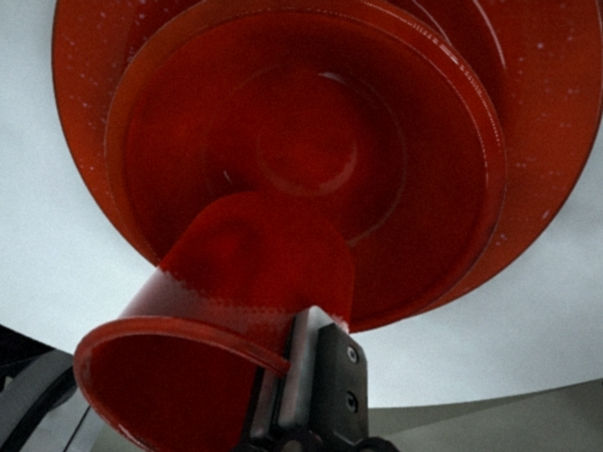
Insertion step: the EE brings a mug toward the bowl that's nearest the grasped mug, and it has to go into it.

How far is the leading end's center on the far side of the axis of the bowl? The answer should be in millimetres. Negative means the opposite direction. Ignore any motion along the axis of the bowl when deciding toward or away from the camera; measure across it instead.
27
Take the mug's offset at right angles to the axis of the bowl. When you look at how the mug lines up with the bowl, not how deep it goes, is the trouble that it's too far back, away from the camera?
Yes
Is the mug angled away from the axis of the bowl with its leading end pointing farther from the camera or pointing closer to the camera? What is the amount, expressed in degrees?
1° farther
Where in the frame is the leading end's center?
(269, 263)
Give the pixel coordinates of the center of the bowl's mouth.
(286, 213)
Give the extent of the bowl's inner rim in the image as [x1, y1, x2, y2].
[119, 13, 481, 326]
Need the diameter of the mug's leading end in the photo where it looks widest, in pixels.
168
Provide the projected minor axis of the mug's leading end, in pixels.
124
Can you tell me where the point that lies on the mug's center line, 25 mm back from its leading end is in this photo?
(254, 301)
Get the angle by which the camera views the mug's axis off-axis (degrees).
43
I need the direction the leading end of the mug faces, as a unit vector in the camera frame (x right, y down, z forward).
[0.25, -0.62, 0.74]
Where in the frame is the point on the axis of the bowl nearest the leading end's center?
(285, 220)
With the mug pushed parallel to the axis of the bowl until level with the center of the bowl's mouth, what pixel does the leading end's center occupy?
(271, 256)
